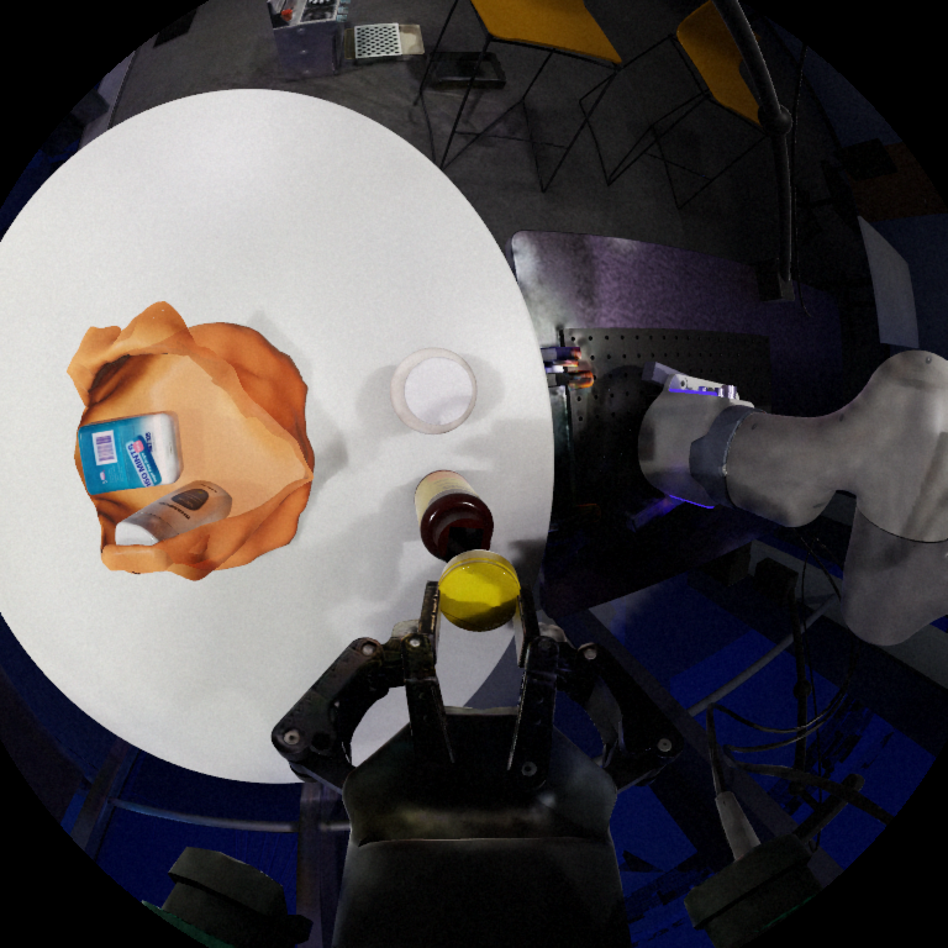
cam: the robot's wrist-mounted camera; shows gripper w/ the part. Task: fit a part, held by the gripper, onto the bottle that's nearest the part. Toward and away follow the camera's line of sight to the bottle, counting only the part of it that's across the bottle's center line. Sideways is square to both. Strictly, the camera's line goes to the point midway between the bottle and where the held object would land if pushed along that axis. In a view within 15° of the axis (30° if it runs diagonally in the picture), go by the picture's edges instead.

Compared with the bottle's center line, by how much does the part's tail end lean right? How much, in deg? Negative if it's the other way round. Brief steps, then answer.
Leading end at [479, 584]
10 mm back along its center line: [478, 595]
If it were straight, that would be at [483, 594]
The difference has a component of 4.6 px left
At about 2.05 px/mm, that's 4.6 / 2.05 = 2.2 mm
Its tail end leans asin(2.2 / 10) = 13° that way, so its leading end points right
Answer: -13
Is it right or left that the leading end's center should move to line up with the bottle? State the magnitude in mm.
right, 2.2 mm
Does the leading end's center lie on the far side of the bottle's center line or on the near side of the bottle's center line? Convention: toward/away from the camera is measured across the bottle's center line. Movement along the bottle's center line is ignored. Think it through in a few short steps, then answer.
Leading end at [479, 584], bottle at [464, 543]
Gap along the axis ≈ 41.3 mm
Pushed straight on, it lands at [464, 552]
Its miss has a component of 7.4 px to the far side
Scale that way ≈ 1.47 px/mm
Offset = 7.4 / 1.47 = 5.0 mm
Answer: far side
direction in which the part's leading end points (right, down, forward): [0.03, -0.23, 0.97]
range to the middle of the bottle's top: 22.7 cm
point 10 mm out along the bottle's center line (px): [467, 550]
